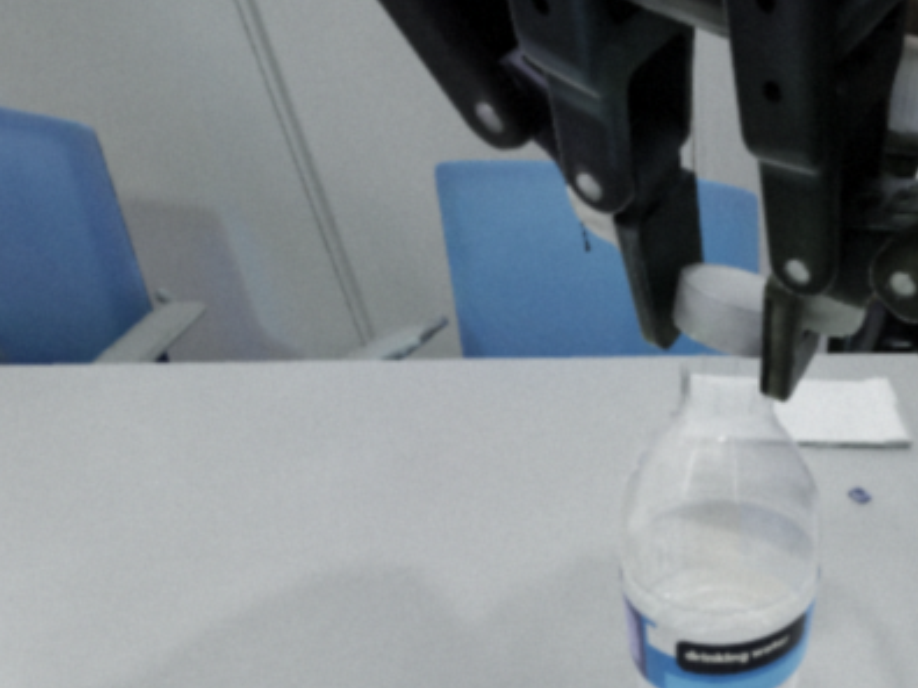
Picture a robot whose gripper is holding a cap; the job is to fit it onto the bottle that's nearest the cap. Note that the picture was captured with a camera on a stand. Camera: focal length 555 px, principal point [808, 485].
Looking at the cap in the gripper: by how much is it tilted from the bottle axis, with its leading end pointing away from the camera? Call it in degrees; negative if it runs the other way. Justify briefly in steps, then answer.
Leading end at [732, 332]
10 mm back along its center line: [741, 293]
If it were straight, that would be at [733, 292]
The difference has a component of 0.3 px toward the camera
At about 1.19 px/mm, that's 0.3 / 1.19 = 0.3 mm
Its tail end leans asin(0.3 / 10) = 2° that way, so its leading end points away from the camera
Answer: 2
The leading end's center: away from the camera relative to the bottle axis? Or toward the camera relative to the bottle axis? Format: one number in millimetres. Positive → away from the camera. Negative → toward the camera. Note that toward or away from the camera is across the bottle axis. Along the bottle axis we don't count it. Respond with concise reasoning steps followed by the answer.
Leading end at [732, 332], bottle at [727, 368]
Gap along the axis ≈ 8.3 mm
Pushed straight on, it lands at [731, 364]
Its miss has a component of 4.7 px away from the camera
Scale that way ≈ 1.54 px/mm
Offset = 4.7 / 1.54 = 3.1 mm
Answer: 3.1
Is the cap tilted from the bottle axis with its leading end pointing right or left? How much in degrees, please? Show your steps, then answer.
Leading end at [732, 332]
10 mm back along its center line: [741, 293]
If it were straight, that would be at [733, 292]
The difference has a component of 8.0 px right
At about 4.2 px/mm, that's 8.0 / 4.2 = 1.9 mm
Its tail end leans asin(1.9 / 10) = 11° that way, so its leading end points left
Answer: Left, 11°
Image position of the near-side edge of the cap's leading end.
[731, 356]
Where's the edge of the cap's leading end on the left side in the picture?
[672, 317]
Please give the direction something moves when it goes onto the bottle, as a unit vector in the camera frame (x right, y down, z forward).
[-0.11, 0.82, 0.56]
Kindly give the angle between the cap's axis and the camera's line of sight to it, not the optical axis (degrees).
69°
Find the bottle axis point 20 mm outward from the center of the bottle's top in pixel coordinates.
[729, 288]
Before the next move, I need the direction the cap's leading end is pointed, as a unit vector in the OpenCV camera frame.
[-0.30, 0.78, 0.55]
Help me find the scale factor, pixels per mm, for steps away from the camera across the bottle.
1.6
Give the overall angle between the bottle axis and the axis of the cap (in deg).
11°
